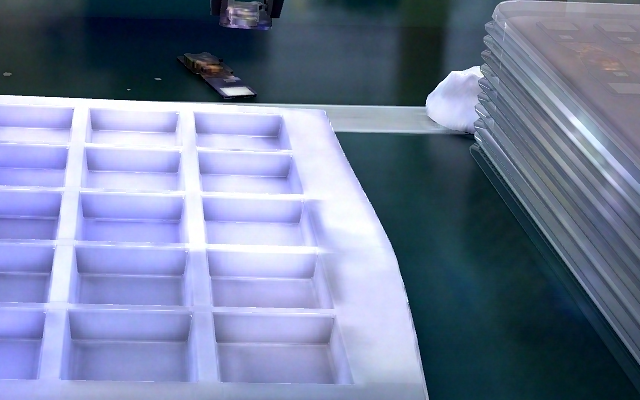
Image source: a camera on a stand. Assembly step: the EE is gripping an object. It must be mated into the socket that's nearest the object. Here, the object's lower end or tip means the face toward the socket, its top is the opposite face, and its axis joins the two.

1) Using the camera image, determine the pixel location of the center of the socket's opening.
(241, 129)

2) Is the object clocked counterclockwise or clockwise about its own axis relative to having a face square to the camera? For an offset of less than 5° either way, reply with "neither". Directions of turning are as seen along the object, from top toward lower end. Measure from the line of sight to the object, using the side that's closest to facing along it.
neither

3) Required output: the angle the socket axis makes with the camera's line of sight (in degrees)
71

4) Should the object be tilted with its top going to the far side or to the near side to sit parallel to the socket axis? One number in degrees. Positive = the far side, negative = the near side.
1

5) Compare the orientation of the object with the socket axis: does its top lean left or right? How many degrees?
1° right

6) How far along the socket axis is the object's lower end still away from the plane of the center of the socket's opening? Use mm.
55.7 mm

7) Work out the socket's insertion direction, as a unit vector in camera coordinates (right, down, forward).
[-0.07, 0.93, 0.36]

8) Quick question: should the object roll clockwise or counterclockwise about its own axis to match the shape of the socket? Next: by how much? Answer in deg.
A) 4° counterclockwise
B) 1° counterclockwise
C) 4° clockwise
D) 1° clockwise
A

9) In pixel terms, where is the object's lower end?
(245, 17)

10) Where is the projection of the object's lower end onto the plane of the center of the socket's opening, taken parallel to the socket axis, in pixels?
(239, 121)

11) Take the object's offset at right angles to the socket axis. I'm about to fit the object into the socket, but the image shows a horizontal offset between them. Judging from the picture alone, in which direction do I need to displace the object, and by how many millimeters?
Right, 1.0 mm.

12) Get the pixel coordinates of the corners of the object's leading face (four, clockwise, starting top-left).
(220, 4), (270, 8), (272, 30), (218, 26)

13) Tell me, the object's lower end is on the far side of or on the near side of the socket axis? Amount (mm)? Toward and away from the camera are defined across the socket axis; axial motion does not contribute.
12.5 mm to the far side

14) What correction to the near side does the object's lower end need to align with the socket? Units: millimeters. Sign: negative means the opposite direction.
12.5

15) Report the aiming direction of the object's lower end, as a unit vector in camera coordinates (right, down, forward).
[-0.09, 0.92, 0.39]

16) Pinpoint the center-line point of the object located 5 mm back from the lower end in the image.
(246, 7)
